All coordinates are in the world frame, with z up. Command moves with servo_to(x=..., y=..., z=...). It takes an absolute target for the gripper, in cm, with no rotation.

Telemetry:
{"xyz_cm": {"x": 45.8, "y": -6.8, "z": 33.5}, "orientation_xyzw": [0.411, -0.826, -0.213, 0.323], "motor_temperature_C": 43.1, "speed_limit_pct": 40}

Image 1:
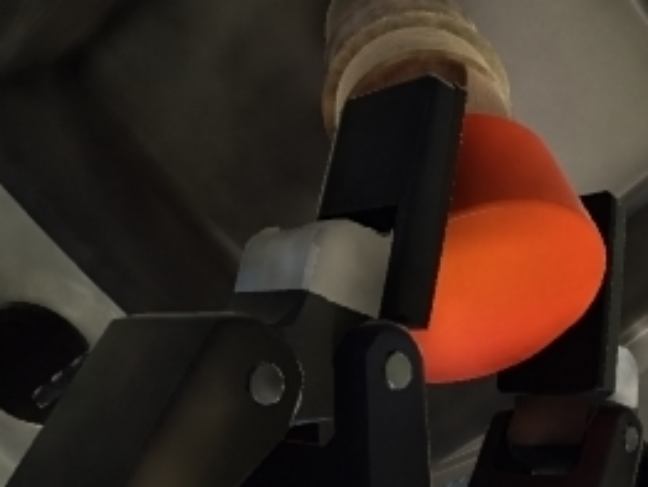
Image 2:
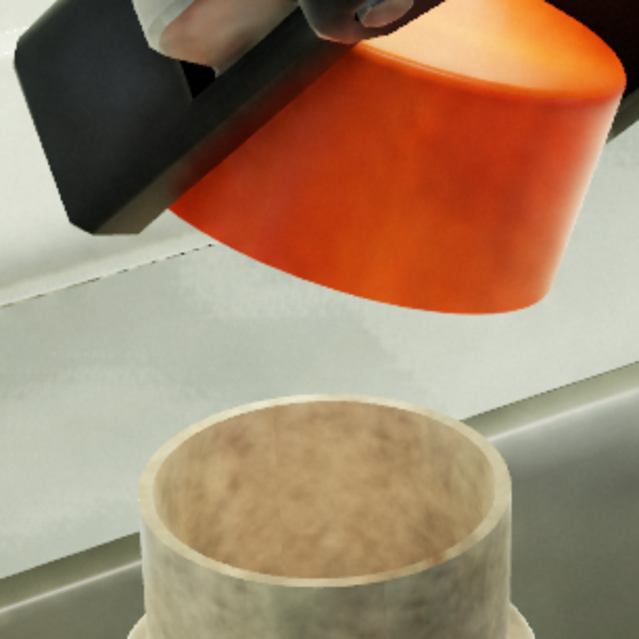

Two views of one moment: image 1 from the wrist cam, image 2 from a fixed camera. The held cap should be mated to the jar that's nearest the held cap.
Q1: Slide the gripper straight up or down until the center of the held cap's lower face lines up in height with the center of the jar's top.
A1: servo_to(x=45.8, y=-6.8, z=30.4)
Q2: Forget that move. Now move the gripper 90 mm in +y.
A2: servo_to(x=45.8, y=2.2, z=33.5)
